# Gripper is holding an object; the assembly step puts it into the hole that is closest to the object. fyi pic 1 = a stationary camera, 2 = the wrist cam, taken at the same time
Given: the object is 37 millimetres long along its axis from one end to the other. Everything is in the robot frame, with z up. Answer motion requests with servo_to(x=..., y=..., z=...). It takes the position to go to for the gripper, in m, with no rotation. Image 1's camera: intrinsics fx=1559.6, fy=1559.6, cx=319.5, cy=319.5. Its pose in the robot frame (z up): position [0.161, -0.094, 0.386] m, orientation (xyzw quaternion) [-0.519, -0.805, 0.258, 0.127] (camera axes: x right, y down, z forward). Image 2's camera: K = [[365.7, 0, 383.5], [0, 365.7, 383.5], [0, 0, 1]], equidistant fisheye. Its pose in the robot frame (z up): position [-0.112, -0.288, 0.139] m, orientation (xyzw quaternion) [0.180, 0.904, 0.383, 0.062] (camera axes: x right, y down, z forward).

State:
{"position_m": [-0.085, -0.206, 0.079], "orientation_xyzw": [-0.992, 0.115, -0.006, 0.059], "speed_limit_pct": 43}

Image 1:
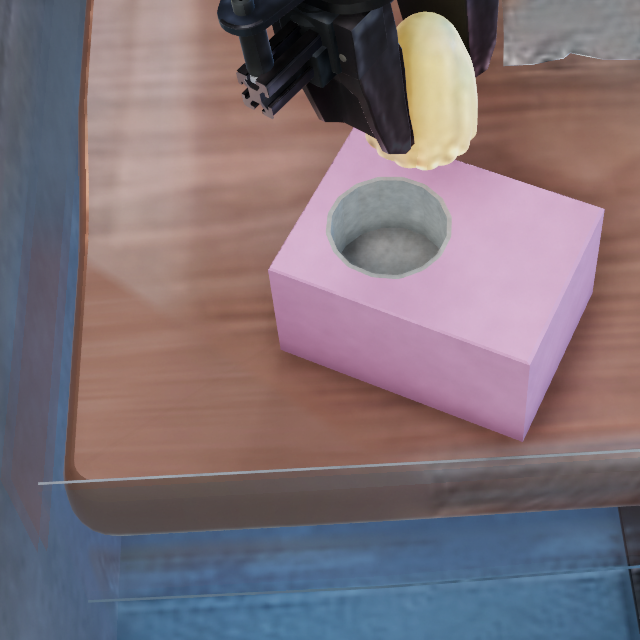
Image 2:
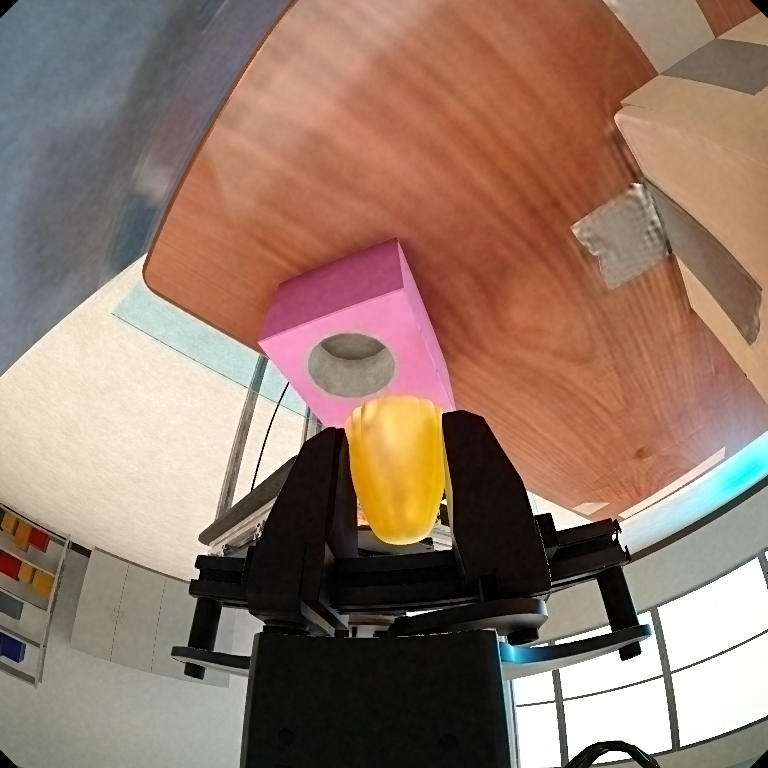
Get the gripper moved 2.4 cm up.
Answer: servo_to(x=-0.085, y=-0.206, z=0.103)
